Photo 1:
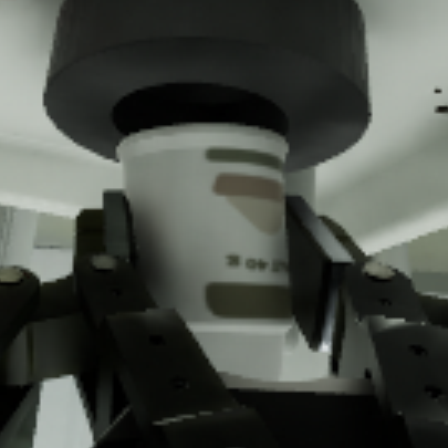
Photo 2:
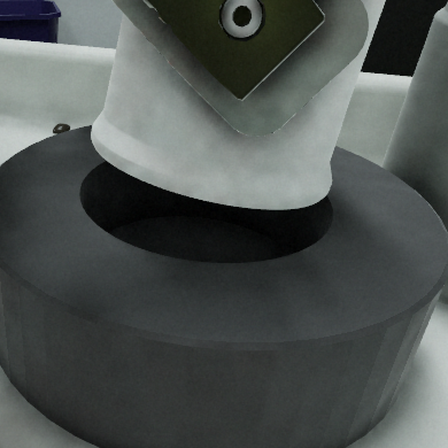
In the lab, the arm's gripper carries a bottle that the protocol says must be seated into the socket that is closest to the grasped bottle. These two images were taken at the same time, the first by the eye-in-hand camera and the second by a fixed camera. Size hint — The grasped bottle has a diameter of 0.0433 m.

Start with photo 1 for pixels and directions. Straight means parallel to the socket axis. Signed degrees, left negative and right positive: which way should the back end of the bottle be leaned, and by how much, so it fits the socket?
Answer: -6°
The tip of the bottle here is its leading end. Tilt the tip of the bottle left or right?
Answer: Right
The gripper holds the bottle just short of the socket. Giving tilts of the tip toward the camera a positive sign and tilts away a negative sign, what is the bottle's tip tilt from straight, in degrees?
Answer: +9°
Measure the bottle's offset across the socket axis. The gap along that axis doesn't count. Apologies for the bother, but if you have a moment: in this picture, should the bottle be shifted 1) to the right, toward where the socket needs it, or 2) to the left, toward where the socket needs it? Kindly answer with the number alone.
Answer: 2
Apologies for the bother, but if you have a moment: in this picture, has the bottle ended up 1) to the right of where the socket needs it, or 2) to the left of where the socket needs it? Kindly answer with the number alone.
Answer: 1
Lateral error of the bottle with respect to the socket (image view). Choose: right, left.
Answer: Right
